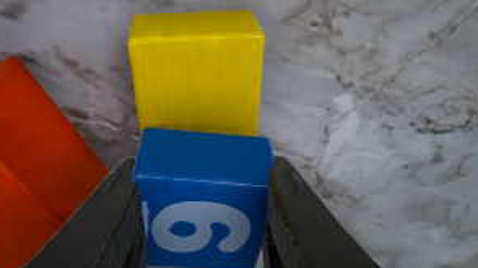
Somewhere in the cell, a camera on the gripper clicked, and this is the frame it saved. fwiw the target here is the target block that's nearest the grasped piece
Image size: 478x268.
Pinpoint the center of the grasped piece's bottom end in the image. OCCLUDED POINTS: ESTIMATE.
(200, 175)

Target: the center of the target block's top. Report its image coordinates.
(199, 95)

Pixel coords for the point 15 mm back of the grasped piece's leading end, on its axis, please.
(200, 230)

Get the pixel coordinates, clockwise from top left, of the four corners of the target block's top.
(126, 40), (266, 33), (258, 139), (141, 147)

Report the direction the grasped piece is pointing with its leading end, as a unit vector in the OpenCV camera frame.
[-0.03, -0.52, 0.85]

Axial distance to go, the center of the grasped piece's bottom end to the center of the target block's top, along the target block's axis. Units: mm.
7 mm

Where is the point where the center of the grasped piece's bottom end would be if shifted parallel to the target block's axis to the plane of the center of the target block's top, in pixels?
(198, 156)

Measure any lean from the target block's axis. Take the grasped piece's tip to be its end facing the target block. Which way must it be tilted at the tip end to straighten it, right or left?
left

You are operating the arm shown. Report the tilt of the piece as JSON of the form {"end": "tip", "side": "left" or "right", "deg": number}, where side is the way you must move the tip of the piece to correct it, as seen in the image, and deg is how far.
{"end": "tip", "side": "left", "deg": 5}

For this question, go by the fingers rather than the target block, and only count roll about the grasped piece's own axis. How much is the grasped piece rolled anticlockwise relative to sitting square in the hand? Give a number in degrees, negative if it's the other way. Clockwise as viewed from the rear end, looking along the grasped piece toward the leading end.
-7

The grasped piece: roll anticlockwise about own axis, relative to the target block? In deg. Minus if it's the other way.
-8

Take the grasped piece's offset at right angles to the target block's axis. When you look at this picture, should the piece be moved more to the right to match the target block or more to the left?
right

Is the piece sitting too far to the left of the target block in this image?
Yes

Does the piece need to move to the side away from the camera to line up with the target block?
No

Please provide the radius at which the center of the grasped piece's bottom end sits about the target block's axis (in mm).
18 mm
